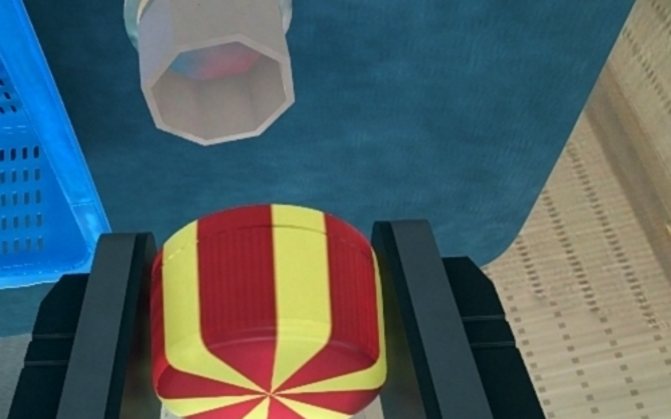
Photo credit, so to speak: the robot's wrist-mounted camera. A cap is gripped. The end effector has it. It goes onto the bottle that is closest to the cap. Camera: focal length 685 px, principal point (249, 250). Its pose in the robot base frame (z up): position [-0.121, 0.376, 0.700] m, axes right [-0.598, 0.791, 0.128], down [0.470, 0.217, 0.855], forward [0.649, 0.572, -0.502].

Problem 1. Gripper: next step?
Tilt the cap's tail end 5° to the right and 8° further from the camera, pivoting on its leading end. Shift the cap 2.5 mm to the left. Then push it straight on.

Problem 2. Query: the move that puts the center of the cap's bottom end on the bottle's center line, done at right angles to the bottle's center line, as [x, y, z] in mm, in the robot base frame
[1.4, -2.1, 0.0]

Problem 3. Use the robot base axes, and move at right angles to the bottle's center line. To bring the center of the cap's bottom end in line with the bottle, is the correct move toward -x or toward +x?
+x

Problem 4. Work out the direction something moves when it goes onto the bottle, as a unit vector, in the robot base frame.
[0.00, 0.00, -1.00]

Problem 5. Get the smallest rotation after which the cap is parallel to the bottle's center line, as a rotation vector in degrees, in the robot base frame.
[-9, 3, 0]

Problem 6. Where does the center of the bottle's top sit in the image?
(220, 94)

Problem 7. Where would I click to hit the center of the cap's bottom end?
(264, 277)

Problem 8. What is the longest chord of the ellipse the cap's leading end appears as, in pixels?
225 px

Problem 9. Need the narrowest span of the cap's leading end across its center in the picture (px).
133 px

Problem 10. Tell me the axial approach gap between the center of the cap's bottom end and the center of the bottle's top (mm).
35.1 mm

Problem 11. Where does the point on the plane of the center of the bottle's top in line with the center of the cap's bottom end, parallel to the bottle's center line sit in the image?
(235, 93)
